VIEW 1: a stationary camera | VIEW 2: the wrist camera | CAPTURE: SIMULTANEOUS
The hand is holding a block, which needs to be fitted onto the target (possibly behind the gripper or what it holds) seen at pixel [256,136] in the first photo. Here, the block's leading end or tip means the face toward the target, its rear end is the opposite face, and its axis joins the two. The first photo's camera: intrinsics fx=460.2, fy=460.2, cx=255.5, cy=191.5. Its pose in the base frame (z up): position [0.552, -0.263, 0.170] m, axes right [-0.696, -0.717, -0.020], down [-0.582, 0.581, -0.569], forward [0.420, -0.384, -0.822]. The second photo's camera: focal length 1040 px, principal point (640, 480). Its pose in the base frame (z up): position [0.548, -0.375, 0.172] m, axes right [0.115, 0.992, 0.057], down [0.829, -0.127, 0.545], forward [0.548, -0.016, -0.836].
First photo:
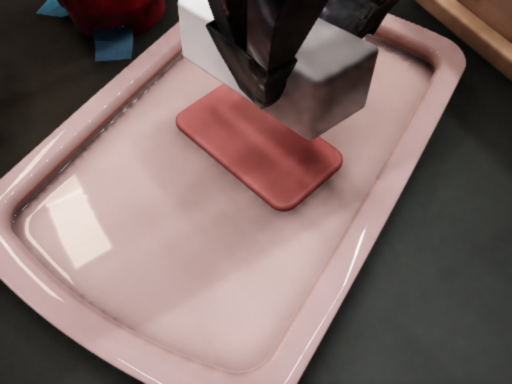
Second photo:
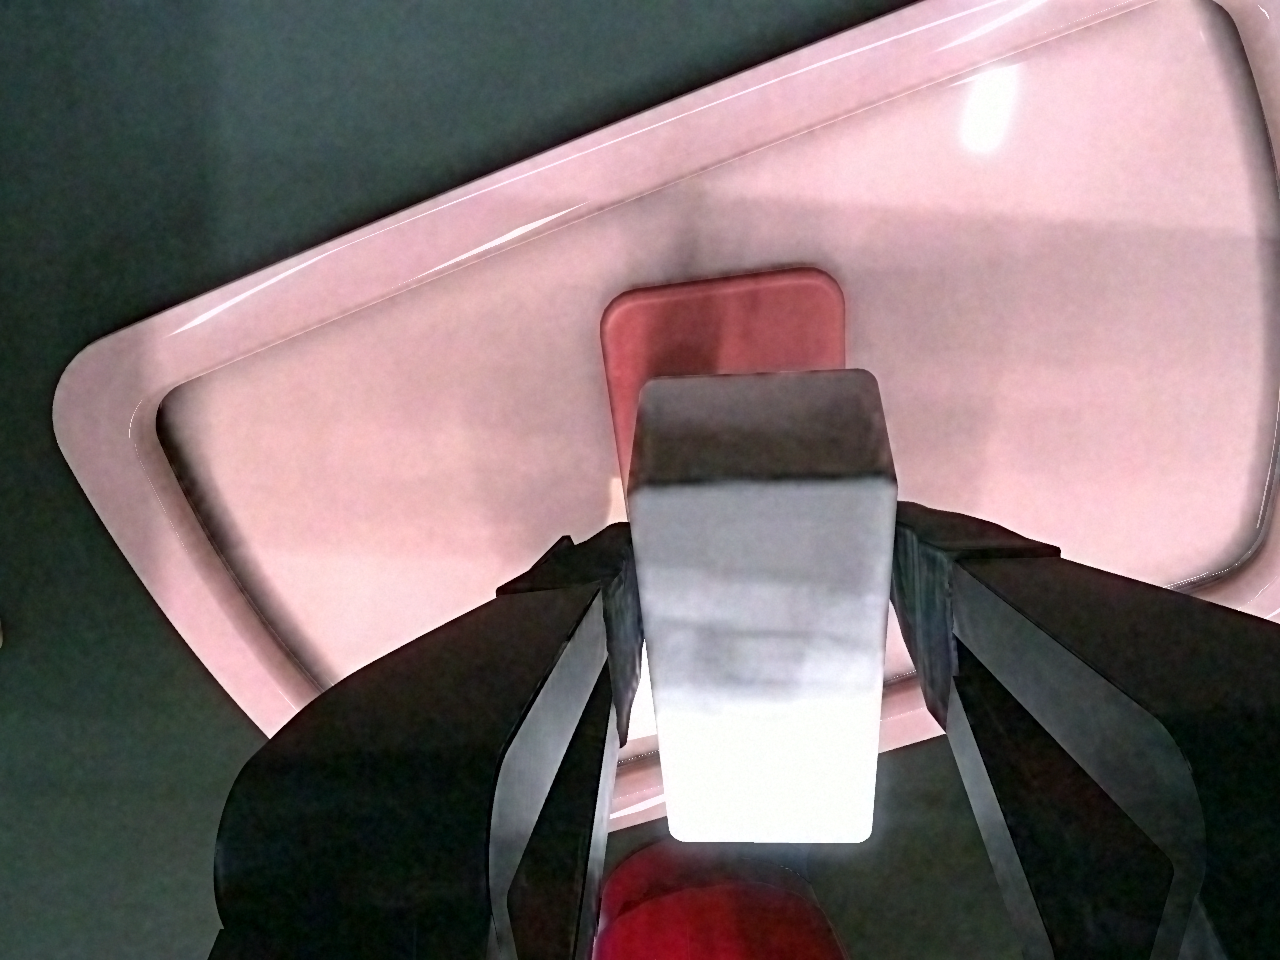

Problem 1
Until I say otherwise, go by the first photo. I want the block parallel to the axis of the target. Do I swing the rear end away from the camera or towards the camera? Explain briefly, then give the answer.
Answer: If it were straight, the block would be seen about 48° from end-on
It's seen about 56° from end-on
Its rear end leans 56 - 48 = 8° away from the camera, so its leading end points towards the camera
=> Towards

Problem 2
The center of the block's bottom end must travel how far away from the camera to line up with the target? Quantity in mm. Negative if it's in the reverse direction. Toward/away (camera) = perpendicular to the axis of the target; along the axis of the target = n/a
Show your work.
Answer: The first photo: leading end at (268, 82), target at (256, 136)
The second photo: leading end at (762, 564), target at (734, 475)
Let g be the gap along the axis, d the offset away from the first photo's camera, and s the offset to the right in the first photo
s ≈ 5.5 mm
In the first photo it looks 20.6 mm out along the axis: 0.66 g + 0.75 d - 0.01 s = 20.6
In the second photo it looks 0.7 mm across the axis (right is positive): -0.79 d - 0.62 s = 0.7
Solving: g = 37.2 mm, d = -5.2 mm
=> 5.2

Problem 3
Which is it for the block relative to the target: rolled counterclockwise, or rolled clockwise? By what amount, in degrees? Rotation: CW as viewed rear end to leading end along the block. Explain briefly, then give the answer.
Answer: Across its leading end, its midline runs from (210, 47) to (338, 126)
Matched to the target, that would run from (209, 47) to (339, 125)
So it's rolled about 1° clockwise
=> Clockwise, 1°
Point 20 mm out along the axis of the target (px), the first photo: (255, 105)
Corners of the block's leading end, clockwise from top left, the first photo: (182, 59), (237, 35), (364, 109), (309, 144)
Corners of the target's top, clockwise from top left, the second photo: (592, 300), (847, 266), (849, 617), (644, 642)
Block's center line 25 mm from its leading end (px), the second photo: (766, 691)
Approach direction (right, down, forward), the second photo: [-0.06, -0.55, 0.84]
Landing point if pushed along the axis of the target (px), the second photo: (730, 440)
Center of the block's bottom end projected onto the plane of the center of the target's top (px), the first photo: (268, 144)

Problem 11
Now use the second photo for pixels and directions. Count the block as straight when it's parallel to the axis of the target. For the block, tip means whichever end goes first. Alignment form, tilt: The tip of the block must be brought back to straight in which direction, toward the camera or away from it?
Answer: The tip must be brought back 3° away from the camera.

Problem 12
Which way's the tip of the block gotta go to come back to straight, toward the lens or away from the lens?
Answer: Away
